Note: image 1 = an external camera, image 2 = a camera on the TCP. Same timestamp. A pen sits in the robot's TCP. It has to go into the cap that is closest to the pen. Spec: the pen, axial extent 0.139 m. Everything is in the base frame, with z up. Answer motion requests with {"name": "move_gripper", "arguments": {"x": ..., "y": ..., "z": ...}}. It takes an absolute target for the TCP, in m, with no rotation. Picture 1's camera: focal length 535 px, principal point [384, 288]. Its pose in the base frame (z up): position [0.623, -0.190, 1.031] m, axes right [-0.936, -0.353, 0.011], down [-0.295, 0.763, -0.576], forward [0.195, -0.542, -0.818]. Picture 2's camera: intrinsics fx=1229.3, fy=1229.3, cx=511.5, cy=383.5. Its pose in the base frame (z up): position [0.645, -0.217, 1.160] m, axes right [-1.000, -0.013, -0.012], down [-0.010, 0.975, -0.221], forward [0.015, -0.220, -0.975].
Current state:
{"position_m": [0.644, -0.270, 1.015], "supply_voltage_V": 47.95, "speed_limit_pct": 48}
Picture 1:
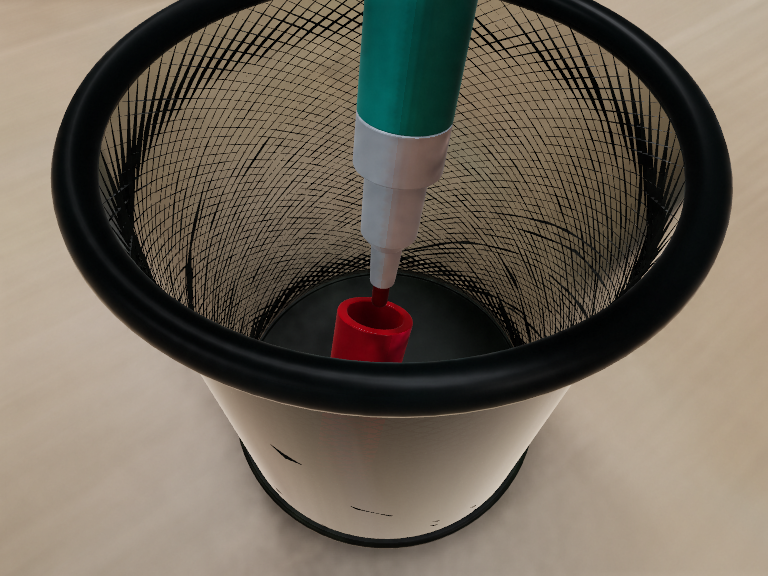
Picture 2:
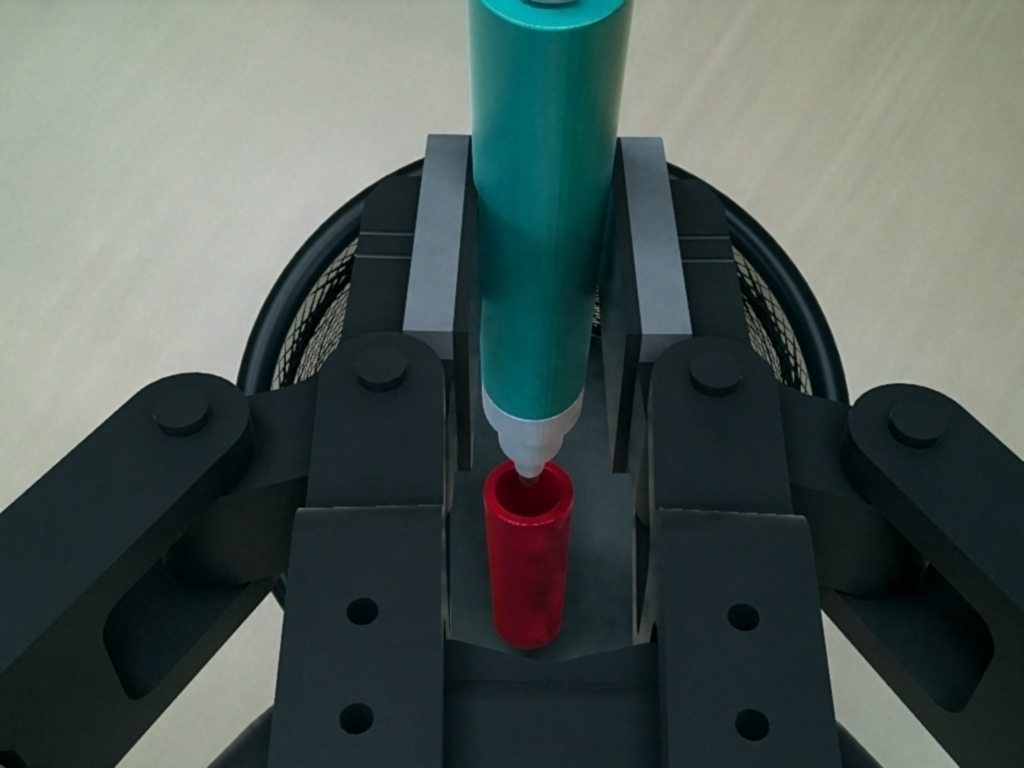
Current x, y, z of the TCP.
[0.644, -0.270, 1.015]
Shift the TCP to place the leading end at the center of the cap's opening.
{"name": "move_gripper", "arguments": {"x": 0.644, "y": -0.268, "z": 1.014}}
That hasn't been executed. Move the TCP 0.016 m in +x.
{"name": "move_gripper", "arguments": {"x": 0.660, "y": -0.270, "z": 1.015}}
